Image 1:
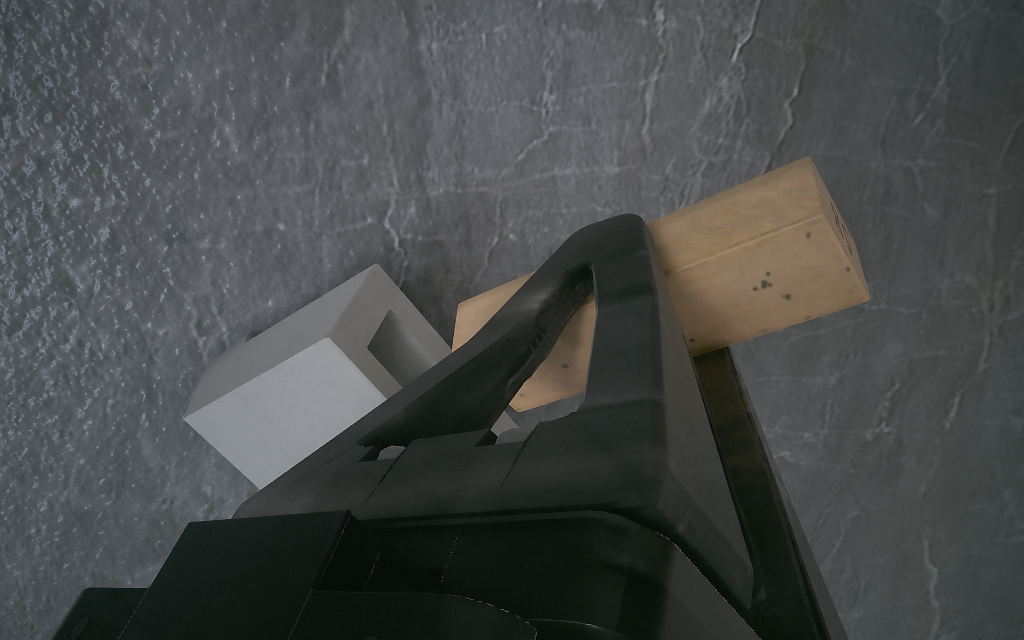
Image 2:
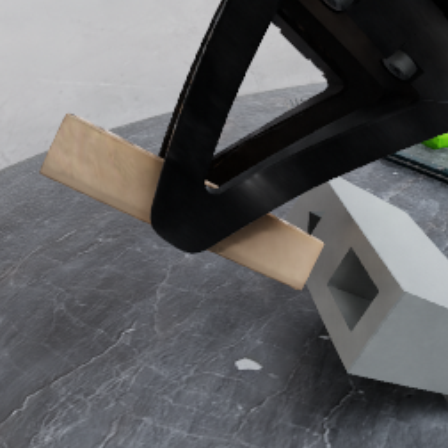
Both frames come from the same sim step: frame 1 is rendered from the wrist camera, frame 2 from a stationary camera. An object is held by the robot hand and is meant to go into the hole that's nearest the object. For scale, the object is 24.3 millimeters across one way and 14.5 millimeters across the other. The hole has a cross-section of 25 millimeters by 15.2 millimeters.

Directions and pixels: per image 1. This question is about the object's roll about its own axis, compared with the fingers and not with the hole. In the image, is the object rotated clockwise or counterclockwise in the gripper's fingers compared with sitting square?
counterclockwise

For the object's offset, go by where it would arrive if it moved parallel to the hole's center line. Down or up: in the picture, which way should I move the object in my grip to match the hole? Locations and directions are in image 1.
up

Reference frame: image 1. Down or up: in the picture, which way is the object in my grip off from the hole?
down

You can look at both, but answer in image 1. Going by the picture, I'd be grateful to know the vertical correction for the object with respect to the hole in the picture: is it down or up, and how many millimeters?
Up, 5.5 mm

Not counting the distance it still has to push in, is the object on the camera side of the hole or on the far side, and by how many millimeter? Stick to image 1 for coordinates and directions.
On the far side, 1.9 mm.

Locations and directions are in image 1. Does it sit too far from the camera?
Yes.

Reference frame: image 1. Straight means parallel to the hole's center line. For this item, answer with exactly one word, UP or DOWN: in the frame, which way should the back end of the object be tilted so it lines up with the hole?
UP

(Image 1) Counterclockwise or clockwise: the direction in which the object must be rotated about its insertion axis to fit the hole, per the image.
clockwise

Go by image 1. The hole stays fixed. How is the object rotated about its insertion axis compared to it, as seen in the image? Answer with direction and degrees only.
counterclockwise 17 degrees
